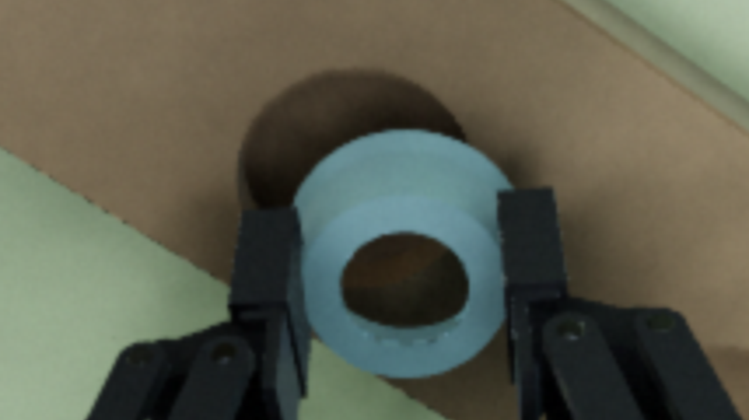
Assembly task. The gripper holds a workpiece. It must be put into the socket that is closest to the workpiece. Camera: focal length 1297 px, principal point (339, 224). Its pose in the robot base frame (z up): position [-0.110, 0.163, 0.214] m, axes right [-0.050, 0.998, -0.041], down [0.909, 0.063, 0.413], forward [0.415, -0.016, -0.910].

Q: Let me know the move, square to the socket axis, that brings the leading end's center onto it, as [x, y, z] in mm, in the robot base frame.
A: [-5.9, -8.2, 0.0]

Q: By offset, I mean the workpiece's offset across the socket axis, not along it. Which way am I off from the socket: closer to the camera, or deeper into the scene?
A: Deeper into the scene.

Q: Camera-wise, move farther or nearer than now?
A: Nearer

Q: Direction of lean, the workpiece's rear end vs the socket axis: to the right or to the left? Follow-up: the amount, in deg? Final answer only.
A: 1° left

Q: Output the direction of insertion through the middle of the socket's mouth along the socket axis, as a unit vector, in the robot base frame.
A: [0.00, 0.00, -1.00]

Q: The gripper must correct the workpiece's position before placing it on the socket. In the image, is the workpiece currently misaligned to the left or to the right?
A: To the right

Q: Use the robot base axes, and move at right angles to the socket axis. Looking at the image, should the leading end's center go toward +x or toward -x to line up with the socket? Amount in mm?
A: 5.9 mm -x

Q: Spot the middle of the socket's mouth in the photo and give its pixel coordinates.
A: (354, 182)

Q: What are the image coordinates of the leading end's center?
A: (406, 239)

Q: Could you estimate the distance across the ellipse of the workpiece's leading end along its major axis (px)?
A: 238

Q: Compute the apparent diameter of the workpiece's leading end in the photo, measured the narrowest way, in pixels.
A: 211

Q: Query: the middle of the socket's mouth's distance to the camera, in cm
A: 19.9 cm

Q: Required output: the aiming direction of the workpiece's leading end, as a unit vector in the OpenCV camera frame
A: [0.06, -0.44, 0.90]

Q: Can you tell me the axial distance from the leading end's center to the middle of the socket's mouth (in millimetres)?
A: 6.9

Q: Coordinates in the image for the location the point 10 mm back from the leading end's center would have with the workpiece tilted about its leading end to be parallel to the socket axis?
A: (406, 269)
